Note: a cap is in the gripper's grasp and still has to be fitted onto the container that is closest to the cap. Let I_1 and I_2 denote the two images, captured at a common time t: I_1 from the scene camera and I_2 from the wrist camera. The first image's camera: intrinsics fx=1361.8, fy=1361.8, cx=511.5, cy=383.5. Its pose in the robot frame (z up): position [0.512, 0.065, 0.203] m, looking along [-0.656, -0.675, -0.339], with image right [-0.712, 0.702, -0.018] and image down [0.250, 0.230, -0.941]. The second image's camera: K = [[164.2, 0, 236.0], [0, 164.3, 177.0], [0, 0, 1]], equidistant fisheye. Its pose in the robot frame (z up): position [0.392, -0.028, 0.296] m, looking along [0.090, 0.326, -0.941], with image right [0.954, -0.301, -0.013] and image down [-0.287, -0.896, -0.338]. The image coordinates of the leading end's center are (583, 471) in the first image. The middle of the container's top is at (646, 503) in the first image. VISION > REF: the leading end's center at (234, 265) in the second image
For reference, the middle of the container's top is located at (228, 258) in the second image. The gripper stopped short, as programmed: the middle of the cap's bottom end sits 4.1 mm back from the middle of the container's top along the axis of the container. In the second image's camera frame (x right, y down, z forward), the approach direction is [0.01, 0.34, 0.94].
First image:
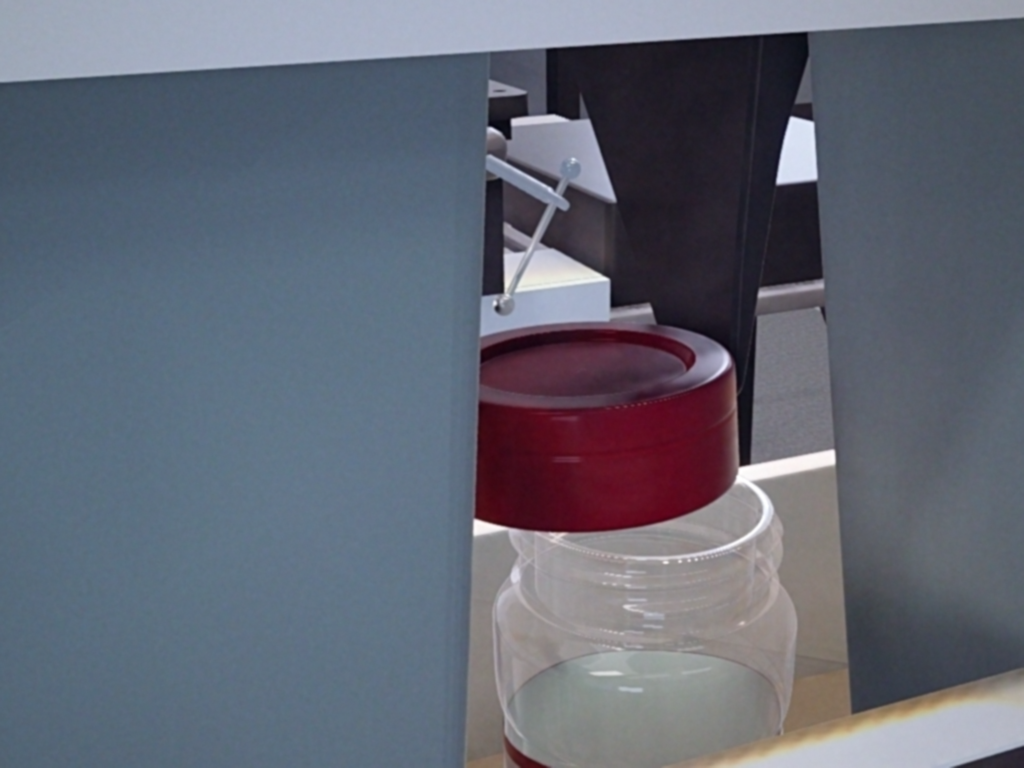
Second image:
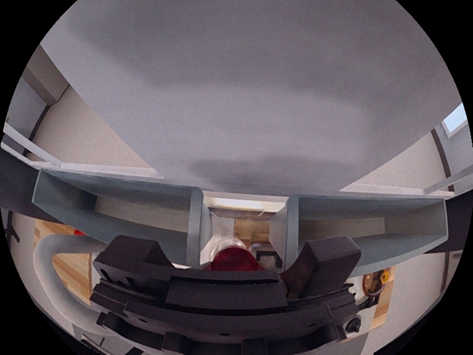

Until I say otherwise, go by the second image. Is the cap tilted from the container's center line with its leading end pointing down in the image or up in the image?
up
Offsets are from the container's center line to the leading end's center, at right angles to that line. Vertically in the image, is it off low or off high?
Low
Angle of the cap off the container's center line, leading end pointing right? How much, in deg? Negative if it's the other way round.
-1.0
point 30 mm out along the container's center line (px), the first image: (649, 304)
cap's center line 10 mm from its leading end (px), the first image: (580, 406)
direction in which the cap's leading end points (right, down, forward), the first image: [0.06, 0.95, 0.30]
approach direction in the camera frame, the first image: [0.02, 0.94, 0.34]
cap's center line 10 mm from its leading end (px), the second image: (234, 267)
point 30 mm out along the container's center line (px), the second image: (225, 263)
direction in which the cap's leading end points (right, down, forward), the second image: [0.00, 0.29, 0.96]
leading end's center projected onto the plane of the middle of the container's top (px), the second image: (234, 264)
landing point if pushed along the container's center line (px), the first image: (583, 497)
